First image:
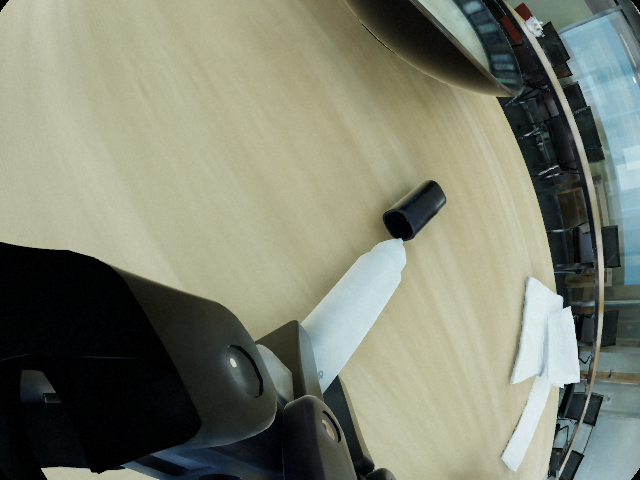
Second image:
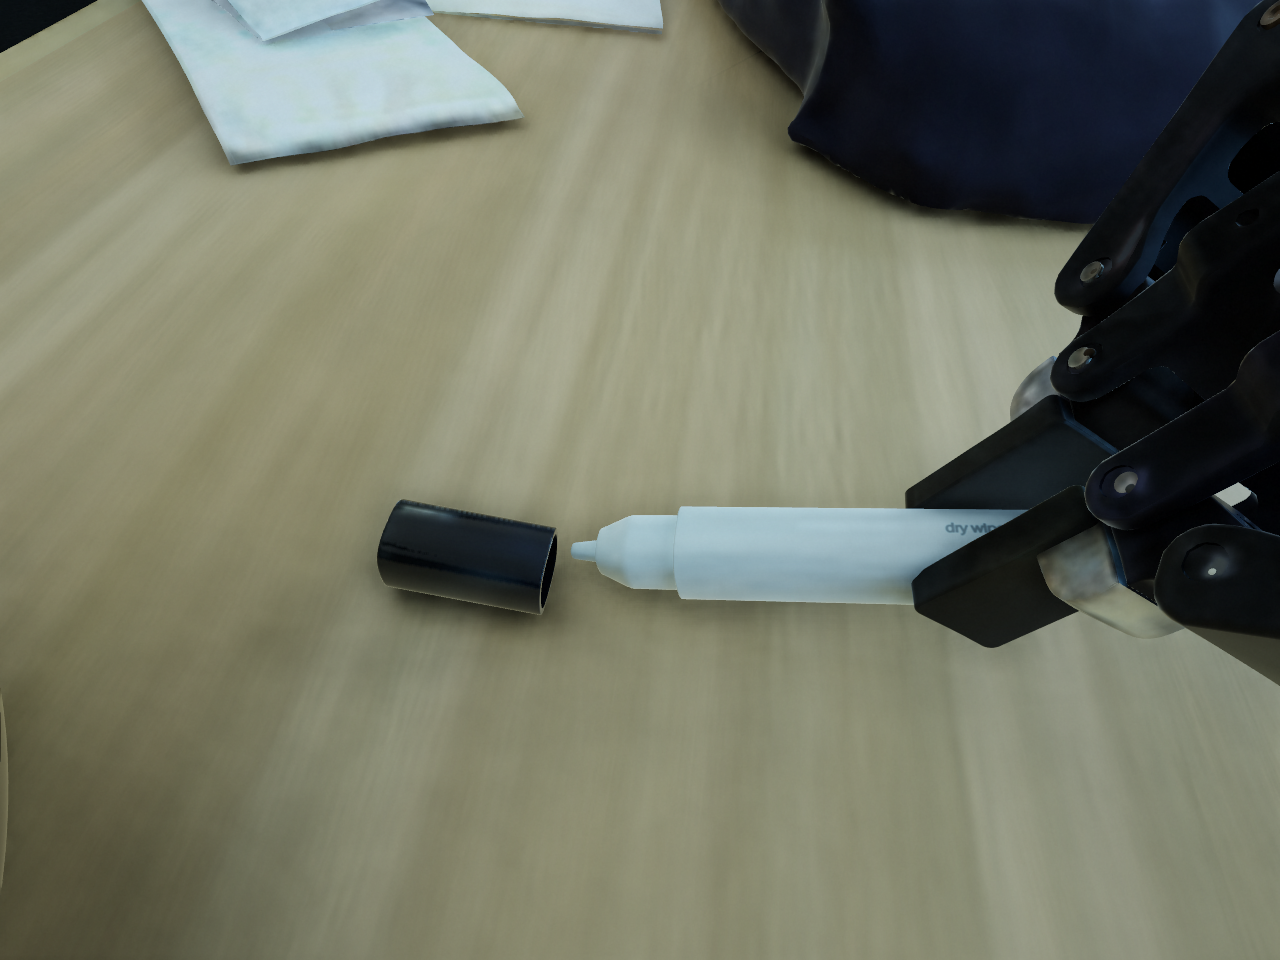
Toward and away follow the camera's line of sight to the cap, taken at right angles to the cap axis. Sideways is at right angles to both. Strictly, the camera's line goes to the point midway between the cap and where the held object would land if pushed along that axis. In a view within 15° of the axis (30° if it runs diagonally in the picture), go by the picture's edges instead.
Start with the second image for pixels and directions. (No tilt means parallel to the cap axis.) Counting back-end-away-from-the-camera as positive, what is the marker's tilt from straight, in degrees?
-13 degrees
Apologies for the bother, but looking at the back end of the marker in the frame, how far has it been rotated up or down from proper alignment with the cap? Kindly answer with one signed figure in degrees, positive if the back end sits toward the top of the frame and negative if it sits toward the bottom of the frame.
+9°
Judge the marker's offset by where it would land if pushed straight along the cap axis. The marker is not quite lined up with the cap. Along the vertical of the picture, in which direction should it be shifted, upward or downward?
Downward
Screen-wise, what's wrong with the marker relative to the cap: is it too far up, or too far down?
It's too far up on the screen.
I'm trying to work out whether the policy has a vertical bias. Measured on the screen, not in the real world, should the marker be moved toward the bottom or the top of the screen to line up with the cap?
Bottom
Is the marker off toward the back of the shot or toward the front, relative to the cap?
Toward the back
